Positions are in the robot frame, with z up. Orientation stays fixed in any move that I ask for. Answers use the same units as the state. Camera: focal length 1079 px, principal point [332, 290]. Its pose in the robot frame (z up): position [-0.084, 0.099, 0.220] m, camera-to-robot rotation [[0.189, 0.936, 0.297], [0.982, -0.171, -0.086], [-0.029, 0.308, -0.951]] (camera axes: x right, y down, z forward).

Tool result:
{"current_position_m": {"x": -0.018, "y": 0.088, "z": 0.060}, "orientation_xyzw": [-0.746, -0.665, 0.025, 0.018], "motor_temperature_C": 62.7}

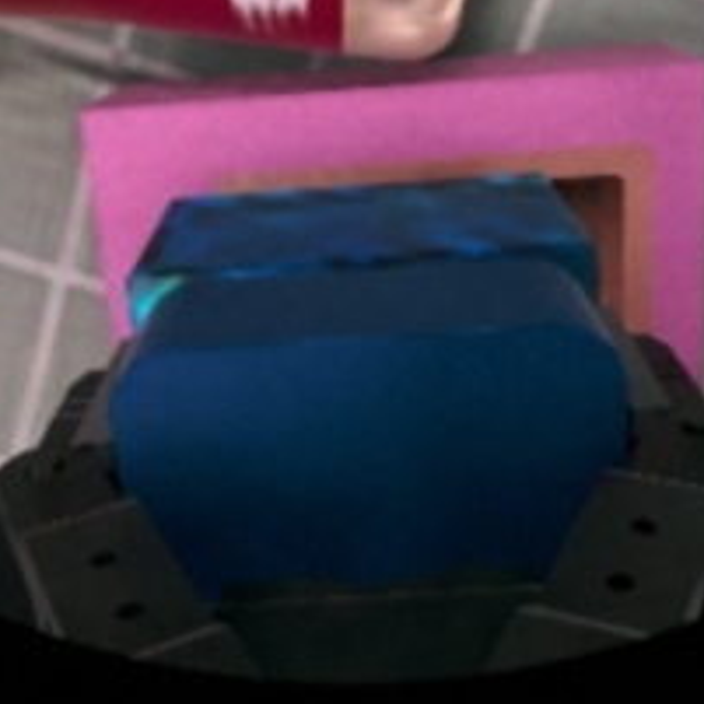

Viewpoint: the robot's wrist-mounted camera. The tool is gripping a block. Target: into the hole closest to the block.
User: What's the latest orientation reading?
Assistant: [-0.746, -0.665, 0.025, 0.018]
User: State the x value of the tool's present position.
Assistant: -0.018
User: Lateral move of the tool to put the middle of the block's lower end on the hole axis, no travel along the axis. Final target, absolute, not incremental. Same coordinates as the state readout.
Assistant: {"x": -0.012, "y": 0.100, "z": 0.060}
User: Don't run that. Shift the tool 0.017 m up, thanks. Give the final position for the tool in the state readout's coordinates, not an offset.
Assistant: {"x": -0.018, "y": 0.088, "z": 0.077}
